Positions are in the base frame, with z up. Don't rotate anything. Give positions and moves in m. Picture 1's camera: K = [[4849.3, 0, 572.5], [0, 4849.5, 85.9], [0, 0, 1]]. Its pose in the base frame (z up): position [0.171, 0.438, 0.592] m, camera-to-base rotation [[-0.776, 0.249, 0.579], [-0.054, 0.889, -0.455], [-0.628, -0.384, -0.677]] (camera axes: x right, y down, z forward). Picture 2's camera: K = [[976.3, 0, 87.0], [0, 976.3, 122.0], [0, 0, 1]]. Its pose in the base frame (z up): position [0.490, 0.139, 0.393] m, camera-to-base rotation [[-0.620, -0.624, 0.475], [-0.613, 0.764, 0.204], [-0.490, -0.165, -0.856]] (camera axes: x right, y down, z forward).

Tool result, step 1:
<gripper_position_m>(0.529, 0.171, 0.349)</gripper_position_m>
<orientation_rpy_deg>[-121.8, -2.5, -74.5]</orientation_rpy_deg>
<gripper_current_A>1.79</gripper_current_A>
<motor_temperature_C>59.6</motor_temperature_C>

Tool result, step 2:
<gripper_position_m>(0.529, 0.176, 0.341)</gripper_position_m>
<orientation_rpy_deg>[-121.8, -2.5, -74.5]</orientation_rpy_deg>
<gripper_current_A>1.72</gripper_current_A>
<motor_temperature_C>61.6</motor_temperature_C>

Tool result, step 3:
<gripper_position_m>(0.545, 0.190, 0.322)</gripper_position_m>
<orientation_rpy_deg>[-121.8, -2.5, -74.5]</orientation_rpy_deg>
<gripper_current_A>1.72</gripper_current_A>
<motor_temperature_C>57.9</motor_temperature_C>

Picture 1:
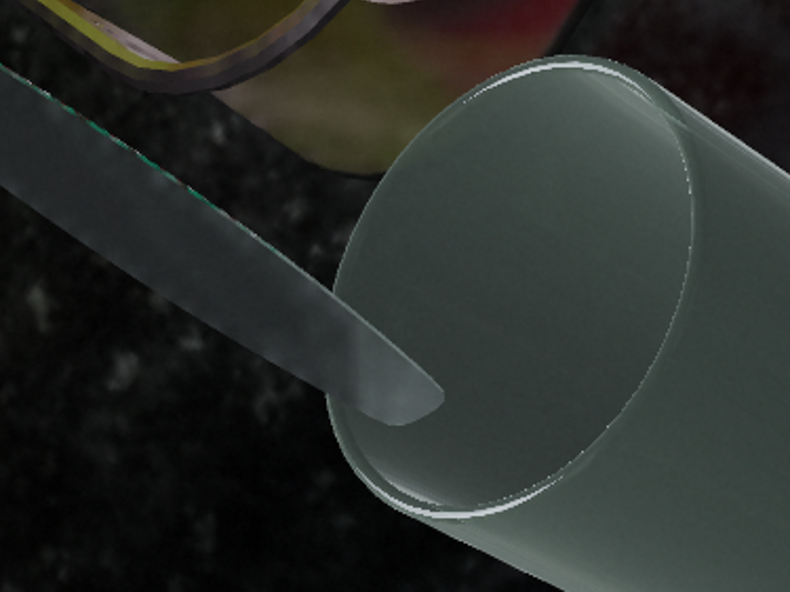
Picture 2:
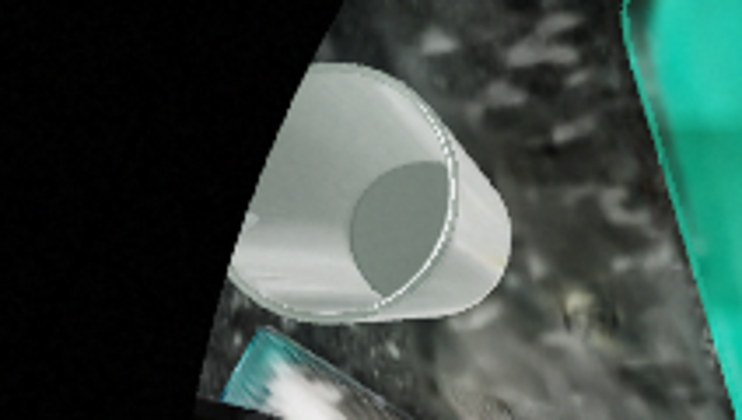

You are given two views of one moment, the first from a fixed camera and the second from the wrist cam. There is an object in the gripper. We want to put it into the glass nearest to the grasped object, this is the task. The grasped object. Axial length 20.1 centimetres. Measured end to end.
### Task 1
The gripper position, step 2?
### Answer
(0.529, 0.176, 0.341)
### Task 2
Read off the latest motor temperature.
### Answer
57.9 C
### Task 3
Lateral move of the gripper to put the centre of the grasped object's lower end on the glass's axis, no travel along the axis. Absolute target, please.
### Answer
(0.535, 0.172, 0.322)
